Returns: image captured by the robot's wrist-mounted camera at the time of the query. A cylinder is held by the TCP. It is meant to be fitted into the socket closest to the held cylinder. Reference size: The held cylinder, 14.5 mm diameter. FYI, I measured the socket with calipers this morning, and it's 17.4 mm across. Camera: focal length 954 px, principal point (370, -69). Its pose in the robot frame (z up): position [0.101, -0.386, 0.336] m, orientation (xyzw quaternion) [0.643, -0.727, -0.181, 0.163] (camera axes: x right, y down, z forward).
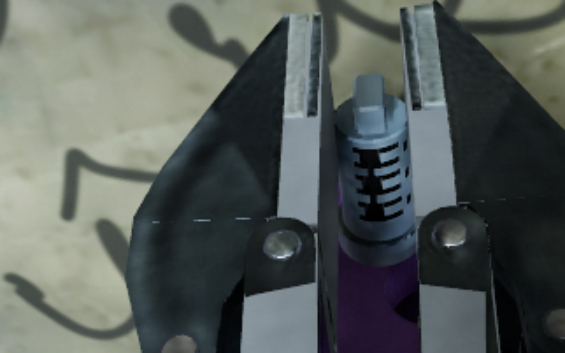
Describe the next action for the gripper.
Shift the cylinder 8 mm right and 5 mm away from the camera. Then guide it straight in.
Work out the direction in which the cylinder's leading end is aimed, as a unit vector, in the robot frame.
[-1.00, 0.05, -0.01]
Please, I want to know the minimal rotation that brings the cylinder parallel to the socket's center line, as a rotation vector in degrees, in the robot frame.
[0, 0, 1]
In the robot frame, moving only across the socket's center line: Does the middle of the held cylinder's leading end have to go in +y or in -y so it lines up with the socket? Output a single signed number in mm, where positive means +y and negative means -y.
-8
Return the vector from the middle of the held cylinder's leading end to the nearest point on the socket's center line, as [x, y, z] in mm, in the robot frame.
[-0.2, -7.7, -5.1]
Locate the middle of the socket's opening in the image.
(431, 285)
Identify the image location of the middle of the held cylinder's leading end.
(381, 234)
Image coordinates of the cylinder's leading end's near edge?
(383, 268)
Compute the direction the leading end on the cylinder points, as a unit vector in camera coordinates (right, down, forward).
[0.07, 0.88, 0.48]
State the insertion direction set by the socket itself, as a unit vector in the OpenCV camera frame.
[0.09, 0.88, 0.47]
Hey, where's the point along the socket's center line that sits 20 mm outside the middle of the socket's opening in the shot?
(424, 205)
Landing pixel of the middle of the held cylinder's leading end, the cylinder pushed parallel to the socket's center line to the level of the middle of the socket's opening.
(390, 311)
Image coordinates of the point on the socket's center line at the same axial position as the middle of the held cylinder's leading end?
(424, 209)
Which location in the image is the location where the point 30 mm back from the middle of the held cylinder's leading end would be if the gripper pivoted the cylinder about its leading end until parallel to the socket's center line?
(364, 94)
